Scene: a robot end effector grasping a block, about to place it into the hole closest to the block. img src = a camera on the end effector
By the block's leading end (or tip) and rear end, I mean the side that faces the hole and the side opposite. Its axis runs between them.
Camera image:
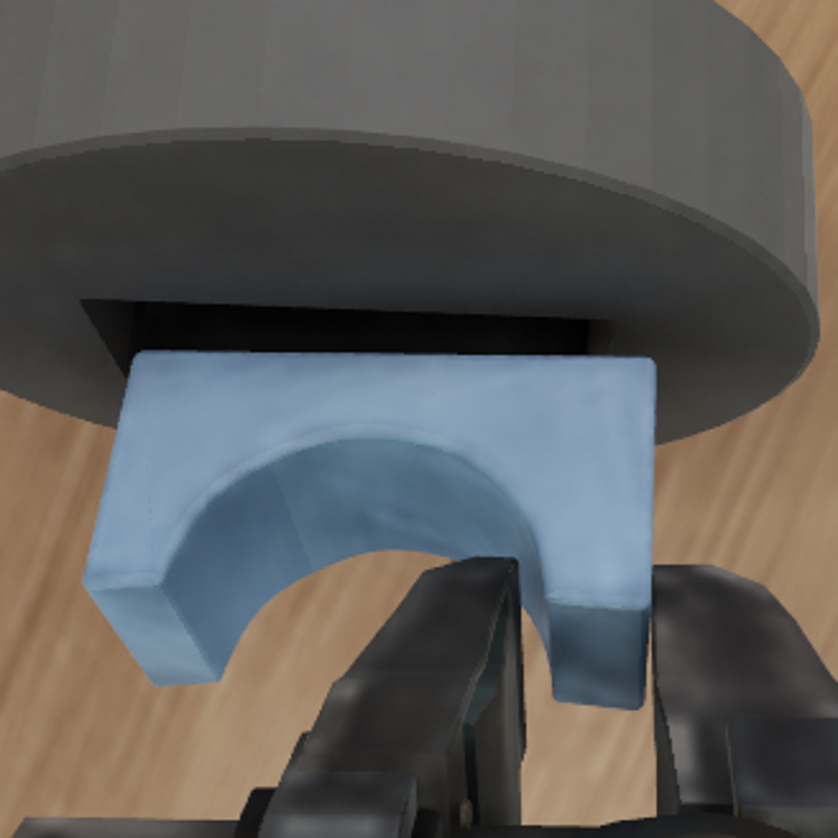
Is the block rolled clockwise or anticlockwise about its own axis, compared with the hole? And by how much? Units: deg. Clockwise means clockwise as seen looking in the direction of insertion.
Anticlockwise, 8 degrees
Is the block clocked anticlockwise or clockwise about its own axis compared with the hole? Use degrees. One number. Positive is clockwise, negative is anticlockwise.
-8
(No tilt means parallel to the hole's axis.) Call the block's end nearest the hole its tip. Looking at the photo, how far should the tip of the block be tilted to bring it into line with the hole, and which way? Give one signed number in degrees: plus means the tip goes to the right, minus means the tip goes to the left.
-5°
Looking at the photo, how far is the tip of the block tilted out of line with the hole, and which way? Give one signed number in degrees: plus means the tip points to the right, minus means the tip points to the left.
5°
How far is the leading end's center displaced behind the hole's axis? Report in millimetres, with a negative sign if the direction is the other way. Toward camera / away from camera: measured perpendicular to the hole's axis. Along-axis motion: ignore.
-2.8
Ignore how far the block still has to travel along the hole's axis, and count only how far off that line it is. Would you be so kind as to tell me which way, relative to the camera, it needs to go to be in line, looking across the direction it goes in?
Away from the camera
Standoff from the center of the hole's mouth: 9.1 mm
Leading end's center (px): (401, 418)
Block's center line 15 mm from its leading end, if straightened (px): (394, 536)
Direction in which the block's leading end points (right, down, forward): [0.11, -0.83, 0.55]
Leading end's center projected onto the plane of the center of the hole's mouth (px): (405, 350)
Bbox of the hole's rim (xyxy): [67, 297, 617, 401]
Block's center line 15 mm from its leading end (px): (385, 524)
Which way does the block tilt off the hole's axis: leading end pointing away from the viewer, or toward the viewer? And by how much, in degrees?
Away, 15 degrees
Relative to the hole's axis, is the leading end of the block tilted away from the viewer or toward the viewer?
Away
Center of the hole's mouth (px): (352, 353)
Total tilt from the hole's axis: 16 degrees
